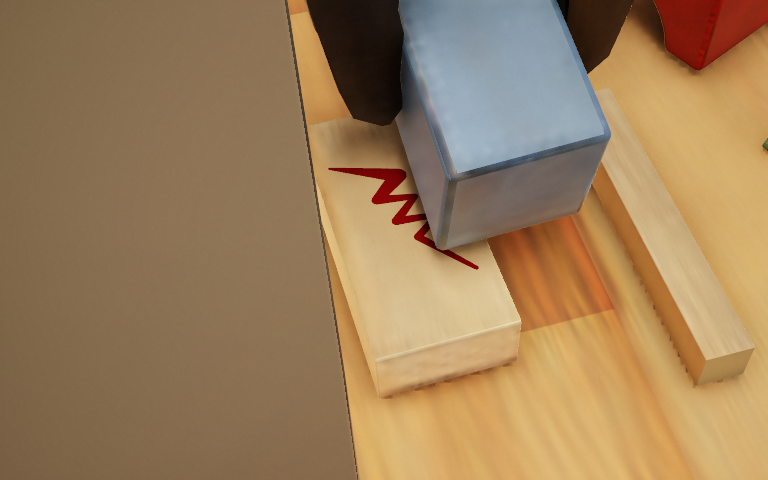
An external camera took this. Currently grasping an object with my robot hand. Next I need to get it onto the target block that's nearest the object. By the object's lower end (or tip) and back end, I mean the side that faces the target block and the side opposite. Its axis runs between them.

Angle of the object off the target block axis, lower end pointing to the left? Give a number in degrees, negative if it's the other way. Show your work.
Lower end at [463, 102]
20 mm back along its center line: [474, 48]
If it were straight, that would be at [465, 28]
The difference has a component of 8.7 px to the right
At about 5.42 px/mm, that's 8.7 / 5.42 = 1.6 mm
Its back end leans asin(1.6 / 20) = 5° that way, so its lower end points to the left
Answer: 5
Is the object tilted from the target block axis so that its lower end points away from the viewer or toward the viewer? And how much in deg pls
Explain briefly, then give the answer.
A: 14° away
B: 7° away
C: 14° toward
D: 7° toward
Lower end at [463, 102]
20 mm back along its center line: [474, 48]
If it were straight, that would be at [465, 28]
The difference has a component of 17.8 px toward the viewer
At about 3.79 px/mm, that's 17.8 / 3.79 = 4.7 mm
Its back end leans asin(4.7 / 20) = 14° that way, so its lower end points away from the viewer
Answer: A
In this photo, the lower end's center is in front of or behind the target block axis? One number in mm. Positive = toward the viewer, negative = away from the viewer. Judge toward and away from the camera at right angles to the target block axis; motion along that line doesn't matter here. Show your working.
Lower end at [463, 102], target block at [402, 216]
Gap along the axis ≈ 10.9 mm
Pushed straight on, it lands at [461, 137]
Its miss has a component of 78.2 px away from the viewer
Scale that way ≈ 3.8 px/mm
Offset = 78.2 / 3.8 = 20.6 mm
Answer: -20.6
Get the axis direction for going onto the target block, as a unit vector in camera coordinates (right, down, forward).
[0.04, 0.58, 0.81]
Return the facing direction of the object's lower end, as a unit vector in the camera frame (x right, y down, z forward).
[-0.04, 0.37, 0.93]
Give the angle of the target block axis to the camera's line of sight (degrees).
37
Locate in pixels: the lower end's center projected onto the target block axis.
[400, 182]
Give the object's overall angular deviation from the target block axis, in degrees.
14
